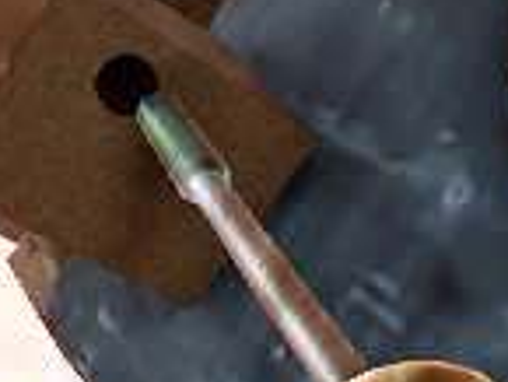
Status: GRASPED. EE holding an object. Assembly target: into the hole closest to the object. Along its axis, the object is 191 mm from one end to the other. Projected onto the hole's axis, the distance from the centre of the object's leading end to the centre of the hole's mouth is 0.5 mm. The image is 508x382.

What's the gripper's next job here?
Swing the object's tail end 2° toward the bottom of the picture, pivoting on its leading end. Move the object 6.0 mm to the left and 6.0 mm toward the top of the picture. Then push it straight in.
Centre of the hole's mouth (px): (127, 85)
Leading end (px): (159, 113)
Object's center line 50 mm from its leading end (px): (239, 234)
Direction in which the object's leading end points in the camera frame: [-0.23, -0.33, 0.92]
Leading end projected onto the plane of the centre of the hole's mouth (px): (158, 112)
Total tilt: 3°
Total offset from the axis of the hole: 8.5 mm
